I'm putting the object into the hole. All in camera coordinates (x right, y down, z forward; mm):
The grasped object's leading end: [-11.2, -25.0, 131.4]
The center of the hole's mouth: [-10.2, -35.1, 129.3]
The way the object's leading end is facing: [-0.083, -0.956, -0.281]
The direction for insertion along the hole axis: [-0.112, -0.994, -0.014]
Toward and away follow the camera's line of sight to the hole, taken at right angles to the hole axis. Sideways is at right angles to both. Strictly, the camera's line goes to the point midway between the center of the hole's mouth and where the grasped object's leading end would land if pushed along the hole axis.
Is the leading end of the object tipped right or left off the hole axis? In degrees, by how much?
1° right
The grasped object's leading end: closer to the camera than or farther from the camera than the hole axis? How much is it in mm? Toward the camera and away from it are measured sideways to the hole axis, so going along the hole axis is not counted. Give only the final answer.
2.0 mm farther
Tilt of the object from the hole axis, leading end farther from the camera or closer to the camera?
closer
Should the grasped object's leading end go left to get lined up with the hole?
no
